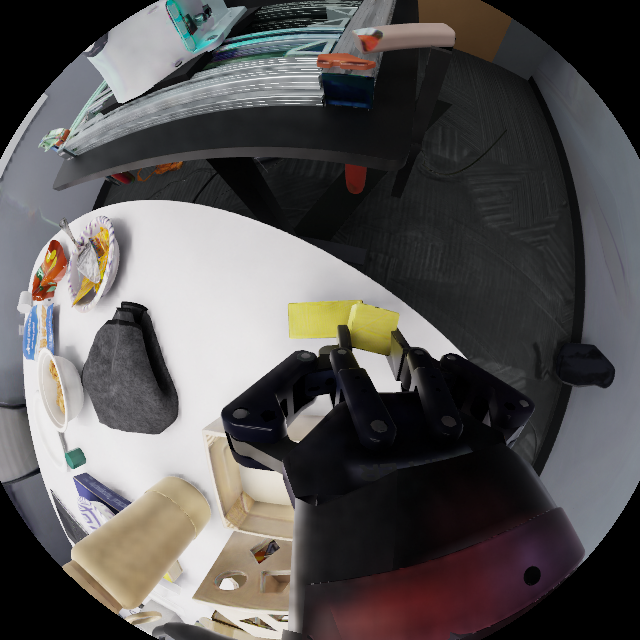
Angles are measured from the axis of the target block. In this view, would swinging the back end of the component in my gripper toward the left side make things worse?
No

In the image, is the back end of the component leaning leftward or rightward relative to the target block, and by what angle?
Rightward, 5°

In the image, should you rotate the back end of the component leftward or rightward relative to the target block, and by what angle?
Leftward, 5°

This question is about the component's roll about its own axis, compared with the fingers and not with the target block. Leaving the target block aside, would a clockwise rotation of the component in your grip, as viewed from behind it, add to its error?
Yes

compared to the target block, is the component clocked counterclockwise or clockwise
clockwise

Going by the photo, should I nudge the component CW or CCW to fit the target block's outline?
Nudge it 16° CCW.

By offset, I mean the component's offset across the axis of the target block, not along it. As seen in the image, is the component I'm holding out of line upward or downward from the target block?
downward

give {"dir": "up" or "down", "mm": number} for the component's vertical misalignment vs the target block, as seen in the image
{"dir": "down", "mm": 7}

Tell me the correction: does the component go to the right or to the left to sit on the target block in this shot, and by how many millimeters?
To the left, 32 millimeters

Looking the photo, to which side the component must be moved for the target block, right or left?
Left

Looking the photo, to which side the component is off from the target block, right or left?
Right
